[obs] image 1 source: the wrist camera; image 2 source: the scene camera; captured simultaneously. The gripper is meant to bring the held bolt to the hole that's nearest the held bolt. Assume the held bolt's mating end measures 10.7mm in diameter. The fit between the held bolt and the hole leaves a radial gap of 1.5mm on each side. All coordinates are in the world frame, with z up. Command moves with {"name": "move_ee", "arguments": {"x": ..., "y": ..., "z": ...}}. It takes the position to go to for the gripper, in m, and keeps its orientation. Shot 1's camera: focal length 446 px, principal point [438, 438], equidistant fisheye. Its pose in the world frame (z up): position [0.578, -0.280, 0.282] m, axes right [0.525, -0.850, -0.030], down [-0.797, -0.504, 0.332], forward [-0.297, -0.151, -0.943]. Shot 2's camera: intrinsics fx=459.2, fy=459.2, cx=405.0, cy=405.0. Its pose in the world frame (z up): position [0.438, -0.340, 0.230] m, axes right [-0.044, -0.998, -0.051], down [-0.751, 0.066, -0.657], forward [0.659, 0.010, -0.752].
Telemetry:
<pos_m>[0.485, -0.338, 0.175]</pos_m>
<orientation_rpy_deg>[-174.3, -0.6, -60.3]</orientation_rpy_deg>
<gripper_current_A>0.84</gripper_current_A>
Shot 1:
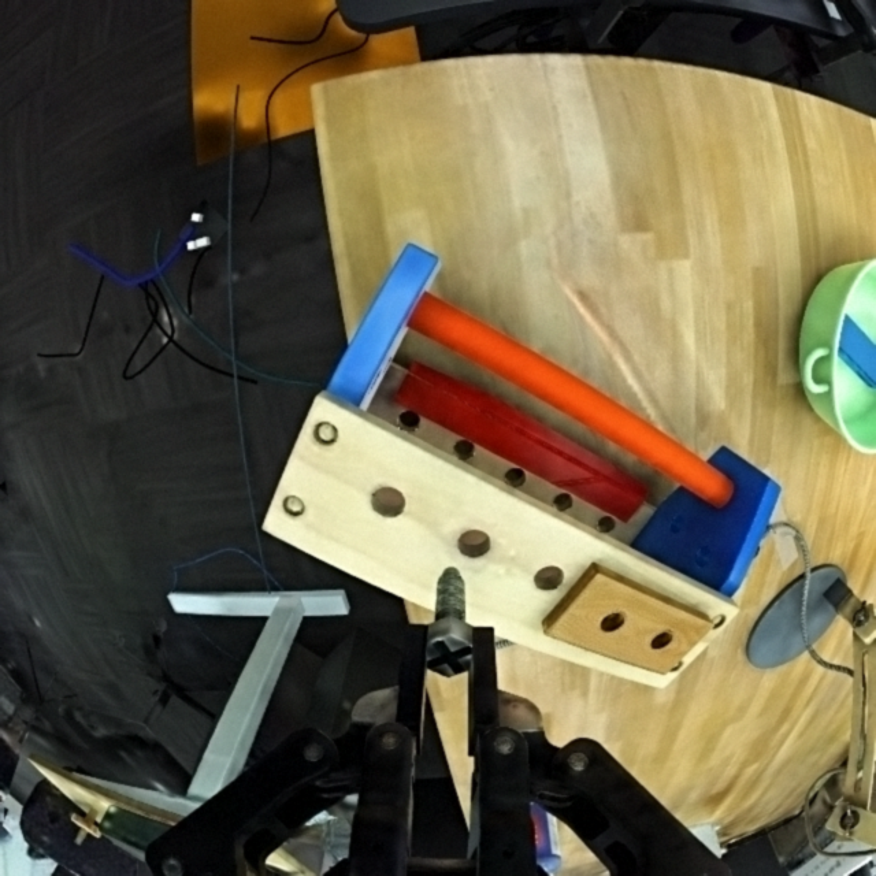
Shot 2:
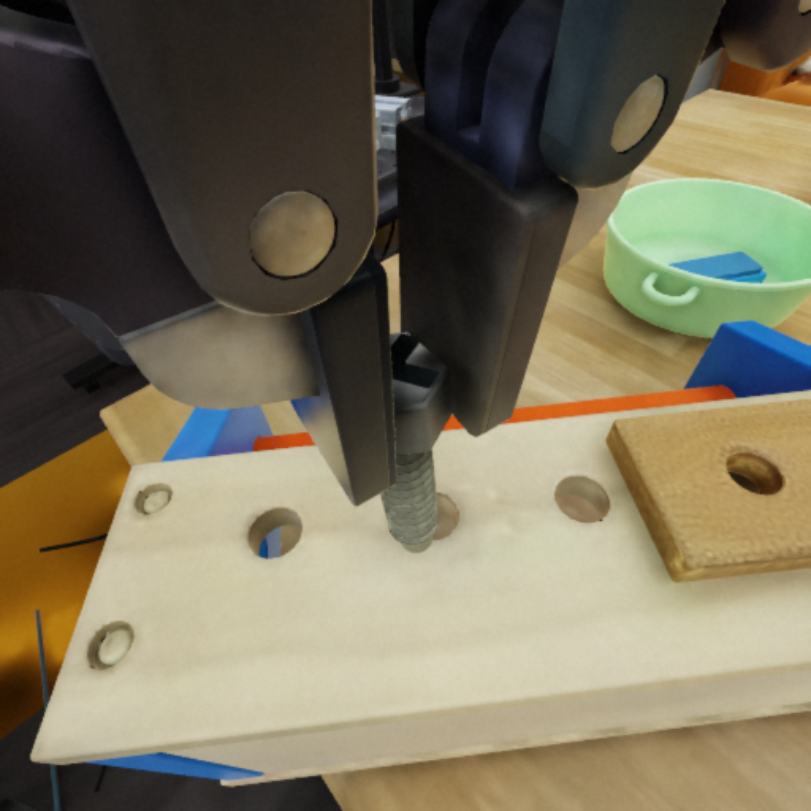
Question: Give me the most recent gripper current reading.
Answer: 0.84 A
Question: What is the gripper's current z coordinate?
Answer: 0.175
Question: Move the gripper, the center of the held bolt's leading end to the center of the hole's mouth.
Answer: {"name": "move_ee", "arguments": {"x": 0.497, "y": -0.342, "z": 0.164}}
